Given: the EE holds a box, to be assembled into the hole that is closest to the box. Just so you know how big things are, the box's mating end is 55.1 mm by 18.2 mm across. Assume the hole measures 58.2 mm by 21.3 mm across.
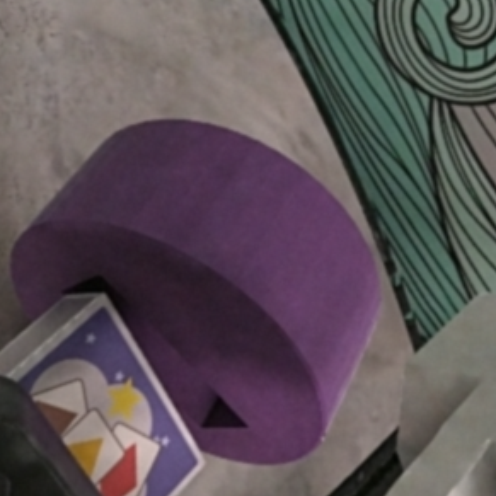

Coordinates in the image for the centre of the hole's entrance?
(156, 359)
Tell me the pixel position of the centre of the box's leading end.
(140, 379)
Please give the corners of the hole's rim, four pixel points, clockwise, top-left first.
(60, 291), (99, 274), (249, 427), (200, 428)
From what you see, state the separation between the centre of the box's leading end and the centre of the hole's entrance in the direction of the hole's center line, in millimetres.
7.3
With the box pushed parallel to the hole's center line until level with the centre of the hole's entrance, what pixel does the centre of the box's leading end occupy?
(154, 358)
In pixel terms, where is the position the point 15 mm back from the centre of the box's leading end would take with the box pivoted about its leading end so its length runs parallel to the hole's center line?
(109, 425)
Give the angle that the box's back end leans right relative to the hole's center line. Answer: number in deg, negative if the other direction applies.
-11
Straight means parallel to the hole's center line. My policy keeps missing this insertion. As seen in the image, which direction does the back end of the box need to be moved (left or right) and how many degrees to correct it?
Right, 11 degrees
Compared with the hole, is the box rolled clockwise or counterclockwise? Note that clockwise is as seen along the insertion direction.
clockwise
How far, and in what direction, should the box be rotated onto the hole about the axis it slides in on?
9 degrees counterclockwise
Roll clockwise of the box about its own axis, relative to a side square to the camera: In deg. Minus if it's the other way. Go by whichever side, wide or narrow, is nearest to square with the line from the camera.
28
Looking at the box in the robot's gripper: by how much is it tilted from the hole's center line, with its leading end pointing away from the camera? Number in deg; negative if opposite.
2
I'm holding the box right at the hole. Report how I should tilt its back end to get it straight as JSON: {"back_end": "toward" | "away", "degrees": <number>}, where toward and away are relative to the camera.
{"back_end": "away", "degrees": 2}
